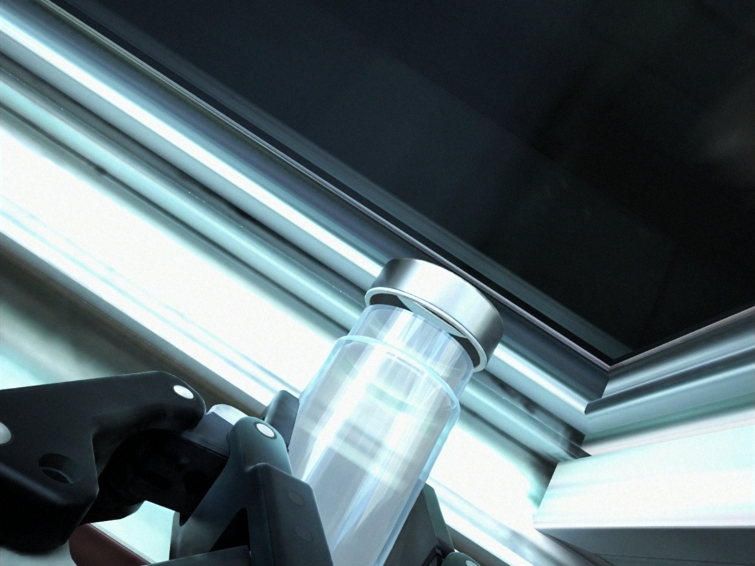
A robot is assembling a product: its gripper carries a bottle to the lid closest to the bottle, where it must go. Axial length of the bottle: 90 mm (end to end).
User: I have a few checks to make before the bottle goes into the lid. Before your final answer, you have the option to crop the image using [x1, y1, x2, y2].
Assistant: [290, 230, 610, 550]
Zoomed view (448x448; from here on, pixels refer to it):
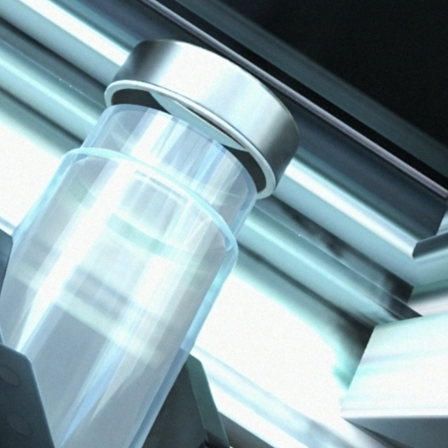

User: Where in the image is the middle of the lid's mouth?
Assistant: [186, 143]

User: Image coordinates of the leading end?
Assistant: [176, 159]

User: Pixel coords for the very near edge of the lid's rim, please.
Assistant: [203, 114]

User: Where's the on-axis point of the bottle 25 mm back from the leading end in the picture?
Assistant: [121, 255]

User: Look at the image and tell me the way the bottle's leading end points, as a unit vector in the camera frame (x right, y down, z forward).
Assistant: [0.48, -0.76, 0.44]

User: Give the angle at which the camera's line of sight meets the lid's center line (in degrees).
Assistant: 70°

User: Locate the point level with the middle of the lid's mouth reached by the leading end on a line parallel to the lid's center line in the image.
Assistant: [190, 136]

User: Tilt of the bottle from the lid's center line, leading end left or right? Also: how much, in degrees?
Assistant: left, 1°

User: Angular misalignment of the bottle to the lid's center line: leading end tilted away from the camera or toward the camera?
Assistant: away

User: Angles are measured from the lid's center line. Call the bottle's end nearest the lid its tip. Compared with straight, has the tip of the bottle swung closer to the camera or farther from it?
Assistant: farther

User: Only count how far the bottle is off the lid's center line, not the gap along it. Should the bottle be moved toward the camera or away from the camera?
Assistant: away from the camera
